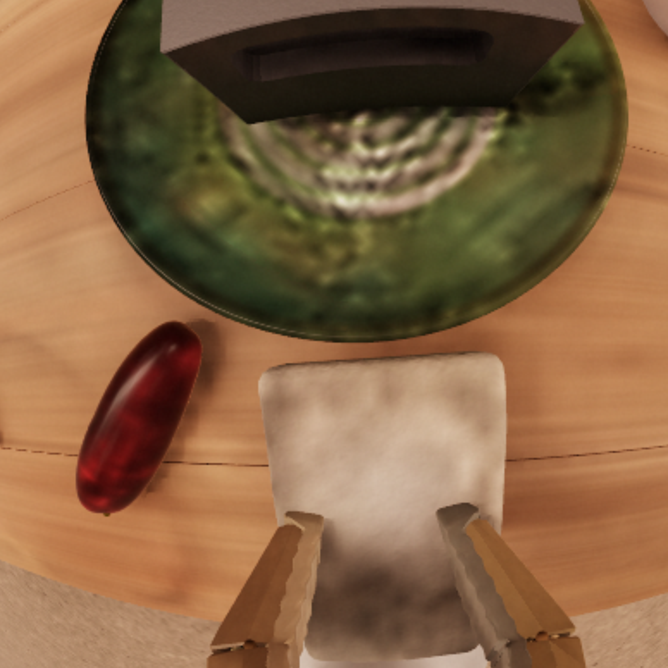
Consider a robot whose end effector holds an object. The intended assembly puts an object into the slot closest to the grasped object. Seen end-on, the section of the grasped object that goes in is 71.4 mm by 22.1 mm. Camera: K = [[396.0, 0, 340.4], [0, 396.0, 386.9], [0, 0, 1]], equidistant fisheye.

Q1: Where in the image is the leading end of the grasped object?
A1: (381, 357)

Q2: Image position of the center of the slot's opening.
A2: (363, 50)

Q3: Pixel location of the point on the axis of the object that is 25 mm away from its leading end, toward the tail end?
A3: (386, 440)

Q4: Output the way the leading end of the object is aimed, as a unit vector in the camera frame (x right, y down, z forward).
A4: [-0.07, -0.99, -0.12]

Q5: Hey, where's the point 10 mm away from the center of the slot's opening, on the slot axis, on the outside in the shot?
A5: (366, 78)

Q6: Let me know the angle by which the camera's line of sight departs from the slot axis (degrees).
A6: 60.3

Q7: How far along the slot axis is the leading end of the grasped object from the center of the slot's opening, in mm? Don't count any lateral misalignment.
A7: 91.8 mm

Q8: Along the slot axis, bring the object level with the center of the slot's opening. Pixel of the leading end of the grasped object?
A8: (353, 54)

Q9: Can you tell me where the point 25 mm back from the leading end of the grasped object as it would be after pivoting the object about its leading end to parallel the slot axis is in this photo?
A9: (385, 434)

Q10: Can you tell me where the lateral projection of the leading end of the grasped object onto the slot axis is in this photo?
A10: (391, 358)

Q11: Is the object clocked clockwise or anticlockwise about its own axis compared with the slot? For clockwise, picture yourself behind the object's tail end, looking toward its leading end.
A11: Clockwise

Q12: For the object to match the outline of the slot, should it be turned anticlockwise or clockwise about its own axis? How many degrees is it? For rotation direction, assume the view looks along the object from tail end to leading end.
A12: 2.1° anticlockwise

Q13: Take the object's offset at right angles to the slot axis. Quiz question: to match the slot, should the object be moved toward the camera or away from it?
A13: Toward it

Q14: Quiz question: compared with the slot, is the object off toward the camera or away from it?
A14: Away from it

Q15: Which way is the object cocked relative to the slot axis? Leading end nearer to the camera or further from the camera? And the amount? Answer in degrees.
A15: 11.9° further

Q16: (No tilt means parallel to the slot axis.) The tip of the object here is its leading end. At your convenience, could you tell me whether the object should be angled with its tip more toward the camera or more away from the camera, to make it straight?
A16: Toward

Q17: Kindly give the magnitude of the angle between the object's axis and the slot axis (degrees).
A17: 12.0
